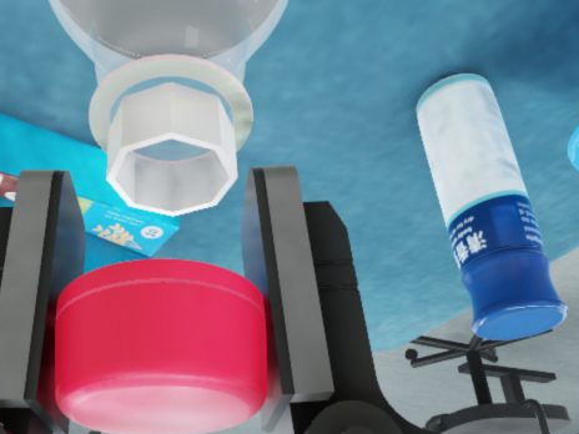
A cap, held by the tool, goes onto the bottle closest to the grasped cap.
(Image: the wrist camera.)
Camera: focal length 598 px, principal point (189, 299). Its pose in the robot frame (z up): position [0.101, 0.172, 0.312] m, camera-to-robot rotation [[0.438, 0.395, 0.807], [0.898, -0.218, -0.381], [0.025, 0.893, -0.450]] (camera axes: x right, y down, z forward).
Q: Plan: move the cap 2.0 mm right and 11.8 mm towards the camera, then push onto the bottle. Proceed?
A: No. That move goes the wrong way. Move the cap 2.0 mm right and 11.8 mm away from the camera. Then guide it straight on.

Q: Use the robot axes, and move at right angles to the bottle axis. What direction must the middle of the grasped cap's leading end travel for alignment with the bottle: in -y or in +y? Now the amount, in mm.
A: 3.7 mm -y

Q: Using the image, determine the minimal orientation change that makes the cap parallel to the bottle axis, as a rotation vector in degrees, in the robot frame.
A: [0, 0, 0]

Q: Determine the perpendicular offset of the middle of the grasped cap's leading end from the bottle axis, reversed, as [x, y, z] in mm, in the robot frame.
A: [11.4, -3.7, 0.0]

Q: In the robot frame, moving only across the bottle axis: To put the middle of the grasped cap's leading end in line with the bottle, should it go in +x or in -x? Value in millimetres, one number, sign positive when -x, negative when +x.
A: -11.4

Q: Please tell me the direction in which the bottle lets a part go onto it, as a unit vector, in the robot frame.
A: [0.00, 0.00, -1.00]

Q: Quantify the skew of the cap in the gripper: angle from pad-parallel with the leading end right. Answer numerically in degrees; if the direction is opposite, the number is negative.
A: 0
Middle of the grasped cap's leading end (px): (161, 310)
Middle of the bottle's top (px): (172, 178)
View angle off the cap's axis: 64°
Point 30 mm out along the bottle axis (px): (174, 319)
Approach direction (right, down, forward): [-0.03, -0.89, 0.45]
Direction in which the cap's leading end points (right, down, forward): [-0.03, -0.89, 0.45]
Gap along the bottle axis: 34.0 mm
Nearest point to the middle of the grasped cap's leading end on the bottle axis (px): (174, 340)
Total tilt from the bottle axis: 0°
